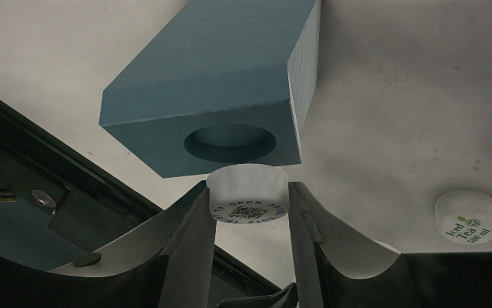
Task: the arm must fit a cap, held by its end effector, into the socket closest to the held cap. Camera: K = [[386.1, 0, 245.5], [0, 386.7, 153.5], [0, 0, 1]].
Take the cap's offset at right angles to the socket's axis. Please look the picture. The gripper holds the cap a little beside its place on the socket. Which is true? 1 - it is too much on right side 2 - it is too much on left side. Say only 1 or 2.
1
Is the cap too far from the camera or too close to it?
Too far from the camera, by 3.2 mm.
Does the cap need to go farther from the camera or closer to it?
Closer to the camera, by 3.2 mm.
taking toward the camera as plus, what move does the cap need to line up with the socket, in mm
+3.2 mm
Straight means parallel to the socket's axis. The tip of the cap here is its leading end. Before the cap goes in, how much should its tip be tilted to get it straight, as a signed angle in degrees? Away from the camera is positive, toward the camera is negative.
-3°
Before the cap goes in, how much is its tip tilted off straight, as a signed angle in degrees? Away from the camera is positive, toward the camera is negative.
+3°
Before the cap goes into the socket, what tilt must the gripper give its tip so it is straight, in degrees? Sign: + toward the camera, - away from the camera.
+3°
